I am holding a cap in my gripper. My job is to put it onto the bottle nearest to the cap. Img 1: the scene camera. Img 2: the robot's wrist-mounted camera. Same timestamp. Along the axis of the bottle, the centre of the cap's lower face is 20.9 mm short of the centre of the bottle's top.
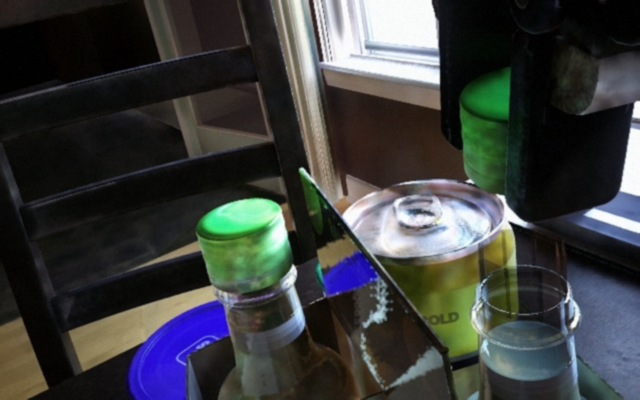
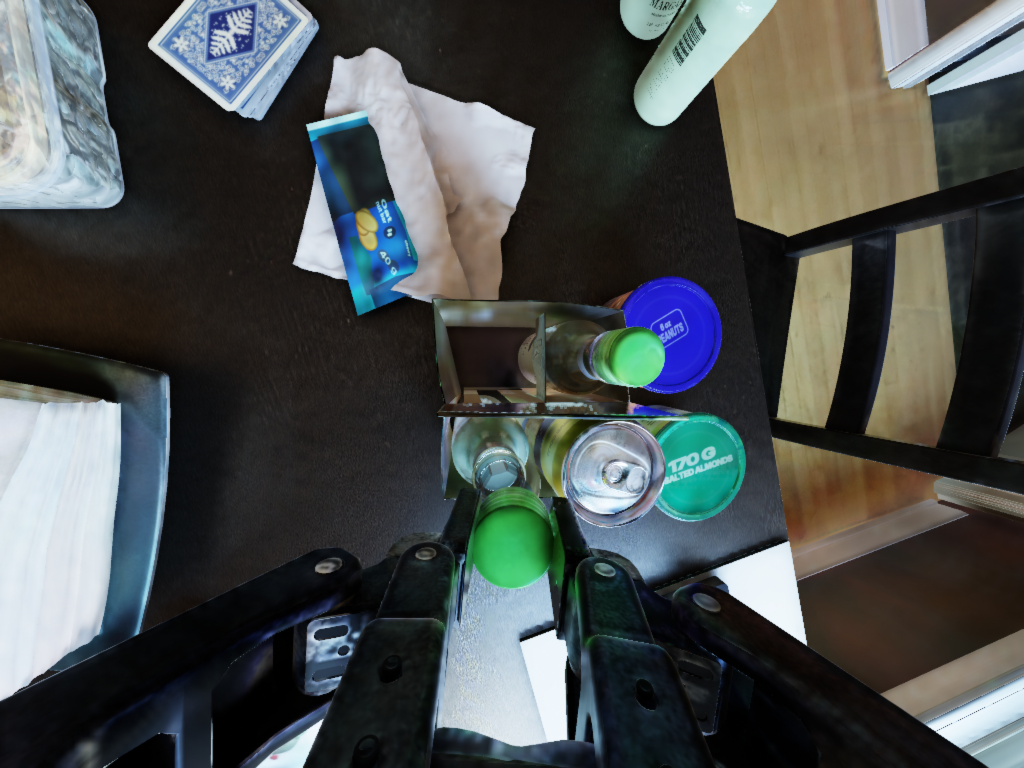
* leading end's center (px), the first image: (524, 163)
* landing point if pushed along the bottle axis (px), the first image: (528, 245)
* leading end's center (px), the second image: (512, 522)
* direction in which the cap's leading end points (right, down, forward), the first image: [0.20, 0.80, 0.56]
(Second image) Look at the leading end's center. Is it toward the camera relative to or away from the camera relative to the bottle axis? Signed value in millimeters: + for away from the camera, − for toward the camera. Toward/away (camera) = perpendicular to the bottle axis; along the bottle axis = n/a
2
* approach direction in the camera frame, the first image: [0.18, 0.89, 0.42]
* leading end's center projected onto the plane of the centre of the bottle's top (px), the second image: (505, 497)
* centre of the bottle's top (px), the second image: (504, 492)
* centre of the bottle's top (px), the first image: (520, 248)
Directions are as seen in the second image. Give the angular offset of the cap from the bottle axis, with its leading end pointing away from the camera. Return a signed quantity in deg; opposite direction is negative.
7
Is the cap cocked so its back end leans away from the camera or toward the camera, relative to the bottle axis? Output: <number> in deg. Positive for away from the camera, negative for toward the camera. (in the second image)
-7
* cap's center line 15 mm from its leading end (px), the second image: (512, 543)
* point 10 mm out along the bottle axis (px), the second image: (507, 503)
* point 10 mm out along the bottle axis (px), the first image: (518, 210)
